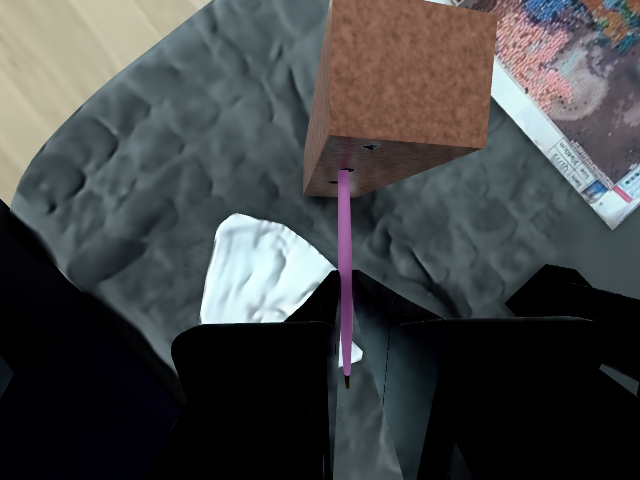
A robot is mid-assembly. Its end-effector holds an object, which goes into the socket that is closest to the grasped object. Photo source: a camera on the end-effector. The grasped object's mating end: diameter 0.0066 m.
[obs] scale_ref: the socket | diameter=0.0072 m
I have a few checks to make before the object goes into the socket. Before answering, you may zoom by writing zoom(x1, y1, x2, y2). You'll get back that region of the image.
zoom(290, 140, 390, 240)
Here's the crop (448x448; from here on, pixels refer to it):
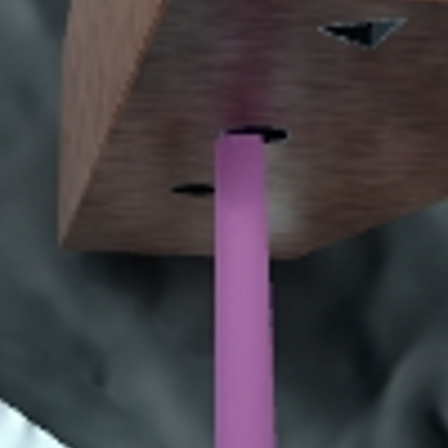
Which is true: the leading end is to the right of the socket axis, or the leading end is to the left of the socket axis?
Left
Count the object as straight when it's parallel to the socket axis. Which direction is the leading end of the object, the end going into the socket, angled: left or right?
left
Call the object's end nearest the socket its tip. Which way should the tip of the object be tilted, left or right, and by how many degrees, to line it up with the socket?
Right, 3 degrees
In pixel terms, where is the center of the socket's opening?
(254, 135)
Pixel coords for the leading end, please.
(239, 138)
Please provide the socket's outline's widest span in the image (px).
65 px
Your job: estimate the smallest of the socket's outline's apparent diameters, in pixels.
17 px
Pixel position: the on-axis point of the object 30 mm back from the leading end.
(244, 411)
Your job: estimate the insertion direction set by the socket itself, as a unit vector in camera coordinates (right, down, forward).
[0.02, -1.00, -0.09]
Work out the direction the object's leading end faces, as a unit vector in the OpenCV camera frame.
[-0.04, -0.99, -0.15]
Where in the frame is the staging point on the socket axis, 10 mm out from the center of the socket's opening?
(251, 226)
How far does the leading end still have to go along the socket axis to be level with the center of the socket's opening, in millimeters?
1 mm
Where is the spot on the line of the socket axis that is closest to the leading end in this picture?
(254, 143)
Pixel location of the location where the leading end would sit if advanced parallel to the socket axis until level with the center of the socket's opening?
(239, 130)
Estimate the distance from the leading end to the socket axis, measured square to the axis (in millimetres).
3 mm
